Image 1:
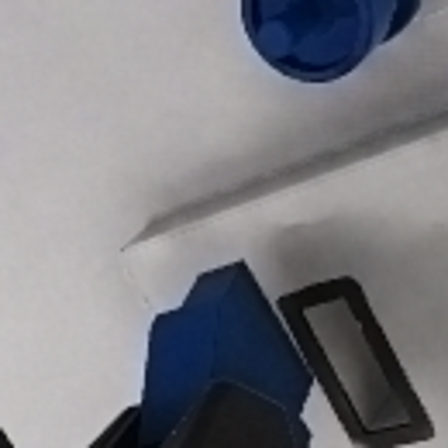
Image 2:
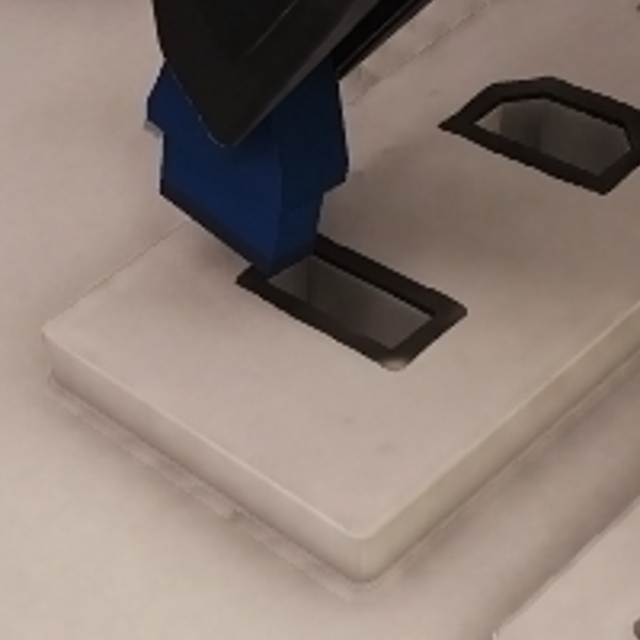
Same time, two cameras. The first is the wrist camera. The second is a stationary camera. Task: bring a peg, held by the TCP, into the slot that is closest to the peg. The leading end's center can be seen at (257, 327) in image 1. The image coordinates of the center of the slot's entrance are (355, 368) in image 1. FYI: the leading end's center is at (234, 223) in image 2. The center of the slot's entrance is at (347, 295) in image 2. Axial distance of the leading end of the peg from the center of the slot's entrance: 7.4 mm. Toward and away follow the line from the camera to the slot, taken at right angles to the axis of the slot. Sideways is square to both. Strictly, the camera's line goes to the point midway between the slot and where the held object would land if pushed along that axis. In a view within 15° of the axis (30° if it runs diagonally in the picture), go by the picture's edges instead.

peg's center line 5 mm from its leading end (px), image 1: (246, 352)
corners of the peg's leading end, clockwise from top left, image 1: (197, 274), (243, 259), (314, 379), (269, 391)
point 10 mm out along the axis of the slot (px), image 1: (325, 412)
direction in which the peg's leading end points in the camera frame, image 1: [0.26, -0.51, 0.82]
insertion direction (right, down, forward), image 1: [0.42, -0.43, 0.80]
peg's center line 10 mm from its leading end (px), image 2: (244, 145)
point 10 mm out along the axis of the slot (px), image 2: (344, 221)
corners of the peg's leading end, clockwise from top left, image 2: (158, 193), (201, 171), (313, 254), (269, 278)
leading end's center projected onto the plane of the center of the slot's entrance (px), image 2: (240, 275)
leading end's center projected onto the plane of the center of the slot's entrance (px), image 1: (282, 297)

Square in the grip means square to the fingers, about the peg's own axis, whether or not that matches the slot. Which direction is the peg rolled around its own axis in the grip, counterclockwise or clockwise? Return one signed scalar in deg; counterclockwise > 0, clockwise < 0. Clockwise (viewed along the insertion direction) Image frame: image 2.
-2

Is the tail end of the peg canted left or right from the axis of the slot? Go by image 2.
right

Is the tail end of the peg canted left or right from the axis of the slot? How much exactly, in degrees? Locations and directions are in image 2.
right, 11°

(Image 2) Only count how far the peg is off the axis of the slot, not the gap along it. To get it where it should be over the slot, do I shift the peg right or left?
right

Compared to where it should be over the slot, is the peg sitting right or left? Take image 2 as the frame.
left

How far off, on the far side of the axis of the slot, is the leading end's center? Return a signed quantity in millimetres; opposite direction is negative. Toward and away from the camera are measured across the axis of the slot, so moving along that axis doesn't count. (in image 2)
5

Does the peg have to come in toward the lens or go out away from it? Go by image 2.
in

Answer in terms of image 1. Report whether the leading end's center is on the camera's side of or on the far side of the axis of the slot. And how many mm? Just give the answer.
camera's side, 2 mm
